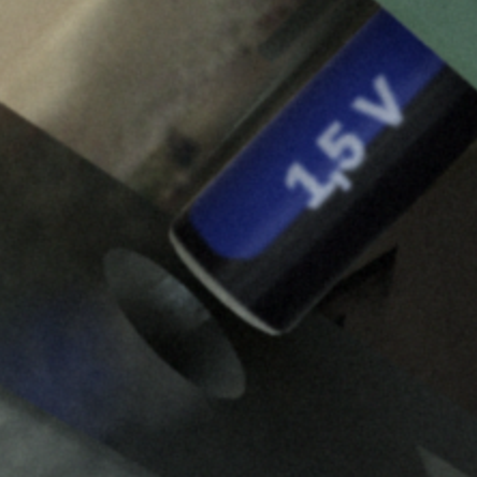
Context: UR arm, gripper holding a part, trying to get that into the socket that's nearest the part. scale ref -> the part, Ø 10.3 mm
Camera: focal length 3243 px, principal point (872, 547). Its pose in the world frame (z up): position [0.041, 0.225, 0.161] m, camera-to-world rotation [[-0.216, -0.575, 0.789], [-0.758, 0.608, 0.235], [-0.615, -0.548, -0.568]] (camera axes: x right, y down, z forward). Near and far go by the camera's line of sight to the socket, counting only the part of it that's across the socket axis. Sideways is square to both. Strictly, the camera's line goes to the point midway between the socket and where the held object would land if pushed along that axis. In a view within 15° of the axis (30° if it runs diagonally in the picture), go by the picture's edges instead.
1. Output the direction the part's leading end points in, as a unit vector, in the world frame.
[-0.20, 0.98, 0.01]

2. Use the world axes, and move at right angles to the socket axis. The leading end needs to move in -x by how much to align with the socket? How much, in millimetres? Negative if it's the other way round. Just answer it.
3.0

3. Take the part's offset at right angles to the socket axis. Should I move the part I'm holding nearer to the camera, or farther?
I should move it nearer.

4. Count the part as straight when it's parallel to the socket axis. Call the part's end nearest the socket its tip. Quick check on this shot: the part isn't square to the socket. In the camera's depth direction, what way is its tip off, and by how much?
Toward the camera, 11°

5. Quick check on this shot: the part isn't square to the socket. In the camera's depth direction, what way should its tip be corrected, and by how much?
Away from the camera, 11°

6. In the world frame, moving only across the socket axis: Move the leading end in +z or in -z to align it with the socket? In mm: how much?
+z, 1.5 mm

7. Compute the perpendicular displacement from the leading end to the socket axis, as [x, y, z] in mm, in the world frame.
[-3.0, 0.0, 1.5]

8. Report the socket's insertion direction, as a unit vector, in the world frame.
[0.00, 1.00, 0.00]

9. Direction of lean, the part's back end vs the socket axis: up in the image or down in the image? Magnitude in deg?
up, 4 degrees

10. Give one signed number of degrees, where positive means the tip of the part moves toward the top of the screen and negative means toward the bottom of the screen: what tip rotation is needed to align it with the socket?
4

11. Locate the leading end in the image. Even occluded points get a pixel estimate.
(219, 287)

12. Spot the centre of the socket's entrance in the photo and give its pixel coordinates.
(175, 323)

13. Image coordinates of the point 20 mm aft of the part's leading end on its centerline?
(433, 68)

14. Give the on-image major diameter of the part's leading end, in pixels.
160 px

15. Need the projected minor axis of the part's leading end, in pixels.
23 px

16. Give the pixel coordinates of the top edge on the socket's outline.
(108, 251)

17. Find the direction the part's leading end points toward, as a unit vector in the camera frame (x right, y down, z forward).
[-0.71, 0.70, 0.06]

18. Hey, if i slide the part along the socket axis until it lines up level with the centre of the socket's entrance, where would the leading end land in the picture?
(190, 313)

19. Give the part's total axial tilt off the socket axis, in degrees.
12 degrees
